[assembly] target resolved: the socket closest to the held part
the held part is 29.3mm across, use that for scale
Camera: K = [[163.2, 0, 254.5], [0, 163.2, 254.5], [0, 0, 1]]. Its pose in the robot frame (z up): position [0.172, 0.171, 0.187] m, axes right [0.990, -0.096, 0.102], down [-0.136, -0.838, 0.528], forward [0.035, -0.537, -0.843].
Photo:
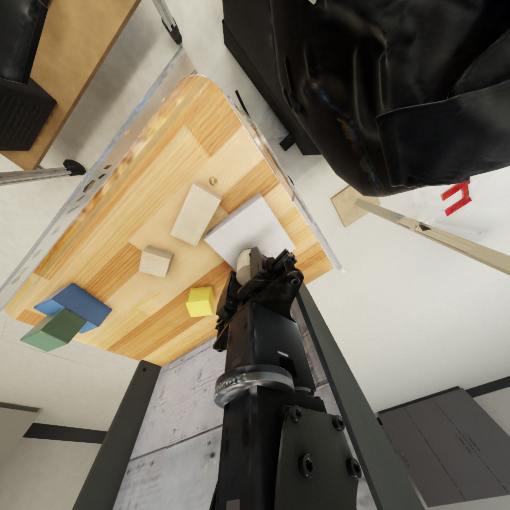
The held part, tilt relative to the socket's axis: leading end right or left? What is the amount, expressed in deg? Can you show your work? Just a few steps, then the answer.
Leading end at x=250, y=259
10 mm back along its center line: x=250, y=264
If it were straight, that would be at x=251, y=264
The difference has a component of 0.6 px left
At about 0.92 px/mm, that's 0.6 / 0.92 = 0.7 mm
Its back end leans asin(0.7 / 10) = 4° that way, so its leading end points right
Final answer: right, 4 deg

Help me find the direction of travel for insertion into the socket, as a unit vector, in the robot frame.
[0.00, 0.00, -1.00]

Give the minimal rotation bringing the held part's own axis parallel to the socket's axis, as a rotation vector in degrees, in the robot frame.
[1, 3, 0]

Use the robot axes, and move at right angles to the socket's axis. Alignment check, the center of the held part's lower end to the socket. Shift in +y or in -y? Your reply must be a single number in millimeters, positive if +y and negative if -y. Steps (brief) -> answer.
Move right ≈ -0.3 mm, along [1.00, 0.01, 0.00]
Move away from the camera ≈ 3.1 mm, along [0.01, -1.00, 0.00]
y: -0.3 × 0.01 + 3.1 × -1.0 = -3.1 mm
Final answer: -3.1

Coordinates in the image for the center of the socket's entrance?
x=250, y=259

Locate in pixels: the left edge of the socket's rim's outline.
x=237, y=261

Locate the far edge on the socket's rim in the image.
x=251, y=269

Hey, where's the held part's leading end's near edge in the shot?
x=249, y=248

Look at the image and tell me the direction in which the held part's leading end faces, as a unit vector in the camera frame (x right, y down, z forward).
[-0.04, -0.52, 0.85]

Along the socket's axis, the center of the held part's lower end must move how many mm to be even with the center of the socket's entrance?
5.6 mm

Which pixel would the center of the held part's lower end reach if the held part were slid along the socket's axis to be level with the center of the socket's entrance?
x=250, y=257
